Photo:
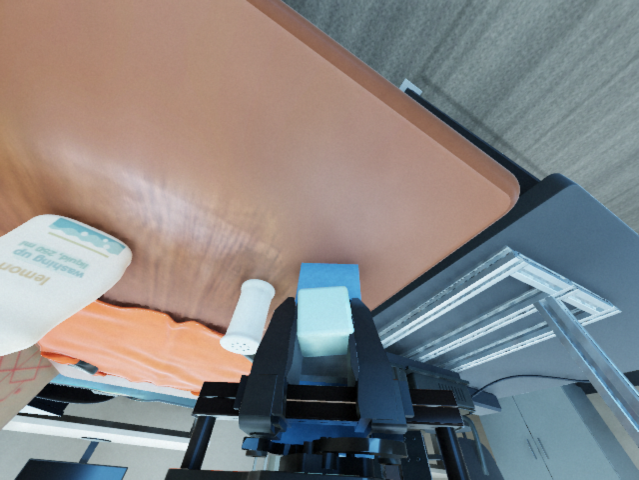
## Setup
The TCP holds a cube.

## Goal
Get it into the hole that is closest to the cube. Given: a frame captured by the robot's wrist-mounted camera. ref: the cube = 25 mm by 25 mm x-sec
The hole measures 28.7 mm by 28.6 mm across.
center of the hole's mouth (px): (326, 346)
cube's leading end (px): (325, 332)
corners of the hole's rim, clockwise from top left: (303, 320), (352, 323), (354, 378), (297, 374)
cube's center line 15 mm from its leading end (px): (324, 318)
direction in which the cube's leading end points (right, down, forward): [0.04, 0.73, 0.68]
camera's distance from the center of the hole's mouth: 13.5 cm
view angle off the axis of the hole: 22°
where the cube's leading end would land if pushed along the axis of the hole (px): (325, 338)
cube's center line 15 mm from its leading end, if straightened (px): (324, 318)
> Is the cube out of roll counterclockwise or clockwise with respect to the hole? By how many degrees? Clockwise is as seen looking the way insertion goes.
7° counterclockwise
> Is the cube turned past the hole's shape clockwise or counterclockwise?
counterclockwise
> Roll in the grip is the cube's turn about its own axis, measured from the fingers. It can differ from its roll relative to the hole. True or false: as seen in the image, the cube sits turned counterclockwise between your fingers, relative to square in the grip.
True
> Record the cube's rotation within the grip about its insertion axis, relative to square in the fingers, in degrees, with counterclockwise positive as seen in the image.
+5°
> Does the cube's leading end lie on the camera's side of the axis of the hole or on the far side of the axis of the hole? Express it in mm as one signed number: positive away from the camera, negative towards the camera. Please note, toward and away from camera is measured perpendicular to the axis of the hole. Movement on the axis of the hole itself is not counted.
4.5
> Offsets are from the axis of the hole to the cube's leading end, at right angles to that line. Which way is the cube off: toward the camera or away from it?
Away from the camera, 4.5 mm.
